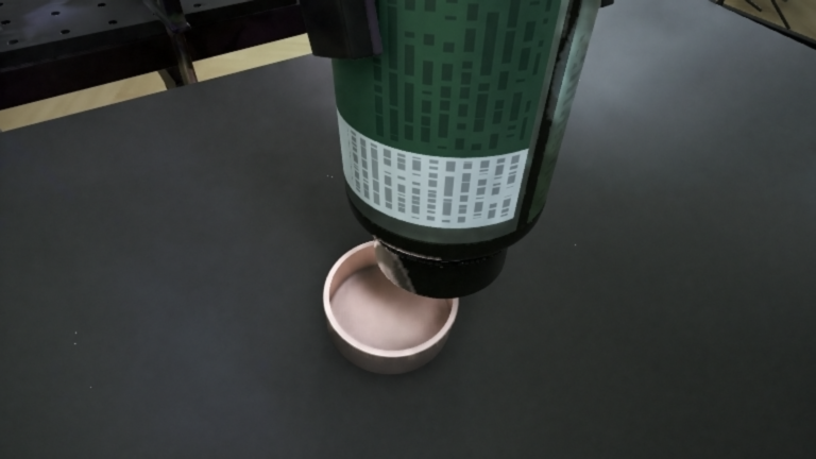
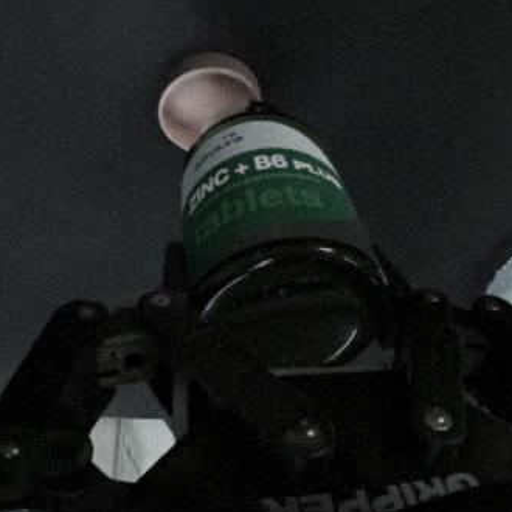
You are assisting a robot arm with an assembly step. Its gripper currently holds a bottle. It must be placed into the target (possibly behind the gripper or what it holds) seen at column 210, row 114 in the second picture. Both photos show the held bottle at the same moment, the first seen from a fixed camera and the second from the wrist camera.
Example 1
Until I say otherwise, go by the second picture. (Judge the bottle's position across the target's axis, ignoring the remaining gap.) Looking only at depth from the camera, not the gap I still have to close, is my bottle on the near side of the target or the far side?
It's on the far side.
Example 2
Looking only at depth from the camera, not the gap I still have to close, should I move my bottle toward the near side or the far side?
Toward the near side.
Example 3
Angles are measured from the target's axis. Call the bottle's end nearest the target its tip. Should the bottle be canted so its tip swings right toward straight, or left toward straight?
Right
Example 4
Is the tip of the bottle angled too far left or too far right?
Too far left
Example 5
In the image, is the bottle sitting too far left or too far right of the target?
Right
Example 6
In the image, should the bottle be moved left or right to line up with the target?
Left
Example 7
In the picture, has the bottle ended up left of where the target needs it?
No
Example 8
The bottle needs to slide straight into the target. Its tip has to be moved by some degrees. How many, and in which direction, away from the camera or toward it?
9 degrees, toward the camera.
